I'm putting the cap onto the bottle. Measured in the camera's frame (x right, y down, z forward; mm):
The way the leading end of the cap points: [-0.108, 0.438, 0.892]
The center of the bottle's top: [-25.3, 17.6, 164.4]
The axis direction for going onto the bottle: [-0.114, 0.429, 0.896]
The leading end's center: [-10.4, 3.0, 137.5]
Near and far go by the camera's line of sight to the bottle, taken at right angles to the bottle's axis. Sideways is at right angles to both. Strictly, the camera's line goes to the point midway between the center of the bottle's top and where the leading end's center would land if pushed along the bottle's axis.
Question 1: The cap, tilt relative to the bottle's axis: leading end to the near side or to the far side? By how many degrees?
0.6° to the near side
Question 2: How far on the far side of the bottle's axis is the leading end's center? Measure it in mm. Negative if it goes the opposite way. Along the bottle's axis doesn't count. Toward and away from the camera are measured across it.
1.2
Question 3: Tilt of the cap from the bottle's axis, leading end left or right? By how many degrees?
0.4° right
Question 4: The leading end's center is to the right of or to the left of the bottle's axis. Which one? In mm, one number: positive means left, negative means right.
-11.4
